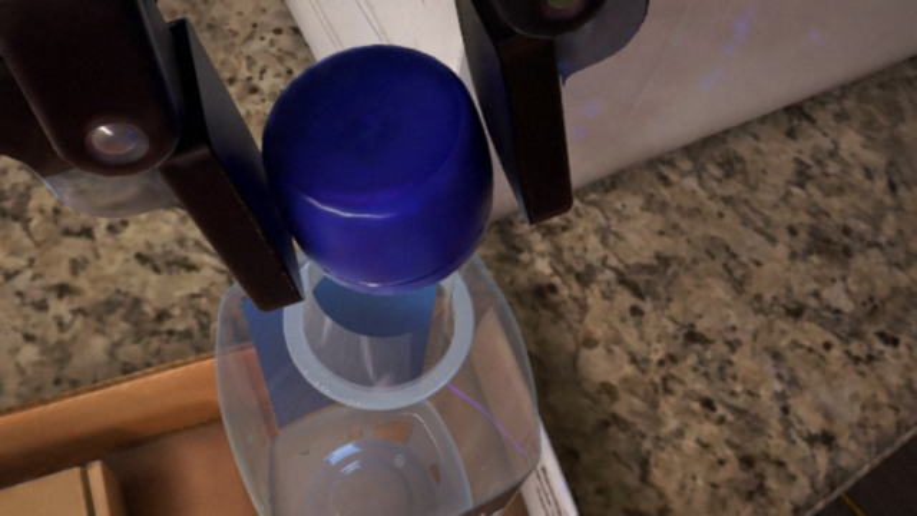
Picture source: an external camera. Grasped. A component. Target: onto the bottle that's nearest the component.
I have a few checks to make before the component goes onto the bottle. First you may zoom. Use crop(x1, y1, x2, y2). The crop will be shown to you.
crop(200, 40, 590, 430)
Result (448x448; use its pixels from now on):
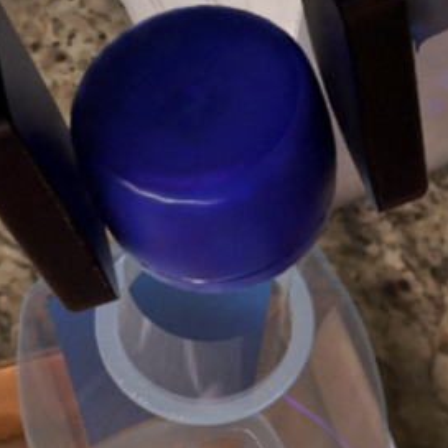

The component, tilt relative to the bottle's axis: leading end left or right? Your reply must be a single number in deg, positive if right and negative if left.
+12

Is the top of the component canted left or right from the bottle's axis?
left

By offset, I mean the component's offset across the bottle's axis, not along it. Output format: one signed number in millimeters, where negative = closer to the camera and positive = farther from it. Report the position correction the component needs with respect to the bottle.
-7.2

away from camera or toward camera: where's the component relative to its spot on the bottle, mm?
away from camera, 7.2 mm
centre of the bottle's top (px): (208, 263)
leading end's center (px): (224, 193)
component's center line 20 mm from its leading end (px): (193, 106)
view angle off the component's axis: 32°
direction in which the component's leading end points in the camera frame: [0.12, 0.46, 0.88]
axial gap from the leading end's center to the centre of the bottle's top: 6.8 mm
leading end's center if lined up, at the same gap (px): (210, 240)
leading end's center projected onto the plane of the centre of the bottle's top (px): (222, 218)
